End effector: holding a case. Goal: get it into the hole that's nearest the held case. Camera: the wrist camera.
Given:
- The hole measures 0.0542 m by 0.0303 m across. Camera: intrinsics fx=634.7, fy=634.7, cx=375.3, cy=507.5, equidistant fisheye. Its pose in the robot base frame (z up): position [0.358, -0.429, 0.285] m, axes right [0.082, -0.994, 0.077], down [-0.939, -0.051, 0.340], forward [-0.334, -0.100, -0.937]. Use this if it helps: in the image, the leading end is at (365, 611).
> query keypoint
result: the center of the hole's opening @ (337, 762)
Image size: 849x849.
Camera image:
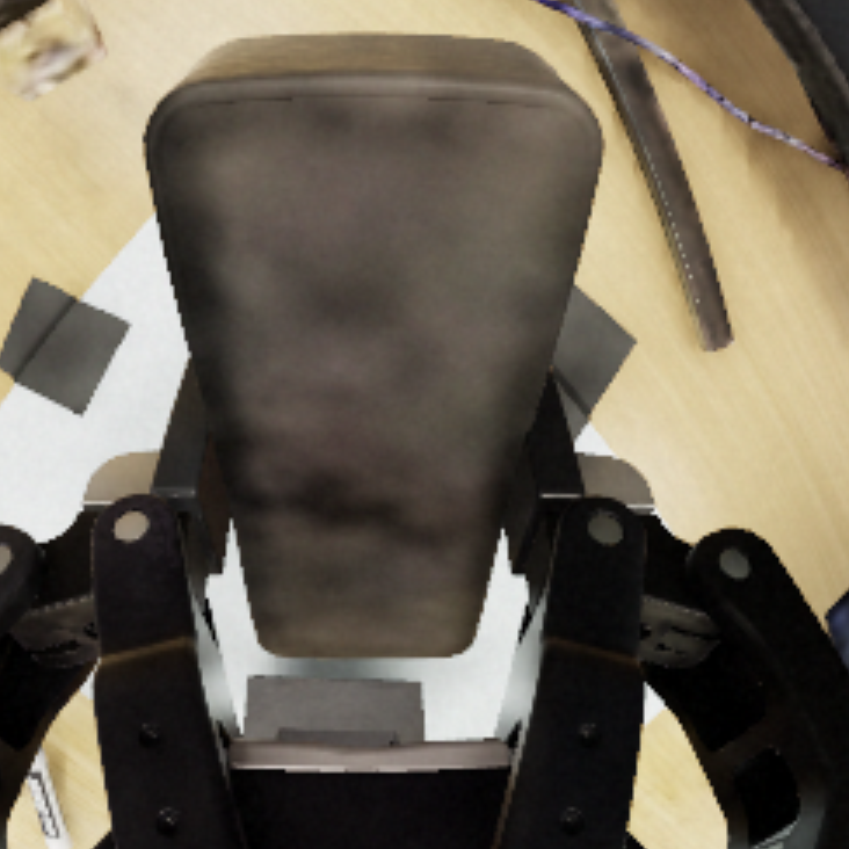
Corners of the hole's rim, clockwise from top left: (276, 728), (397, 731), (400, 795), (274, 792)
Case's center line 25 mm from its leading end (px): (365, 554)
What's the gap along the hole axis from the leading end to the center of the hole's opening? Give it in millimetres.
Unclear at this size: roughly 124 to 154 mm. A closer look would help.
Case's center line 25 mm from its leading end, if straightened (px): (375, 553)
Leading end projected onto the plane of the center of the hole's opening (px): (336, 764)
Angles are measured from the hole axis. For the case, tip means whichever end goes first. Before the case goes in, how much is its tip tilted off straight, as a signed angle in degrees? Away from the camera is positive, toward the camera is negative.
+2°
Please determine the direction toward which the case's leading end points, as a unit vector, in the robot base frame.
[-0.86, -0.09, -0.51]
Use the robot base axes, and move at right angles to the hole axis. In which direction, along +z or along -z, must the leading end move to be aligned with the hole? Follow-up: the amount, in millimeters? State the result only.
0.8 mm -z
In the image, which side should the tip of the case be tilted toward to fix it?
Left
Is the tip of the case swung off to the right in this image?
Yes.
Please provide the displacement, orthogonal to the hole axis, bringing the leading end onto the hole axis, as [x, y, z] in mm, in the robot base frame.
[0.5, -0.6, -0.8]
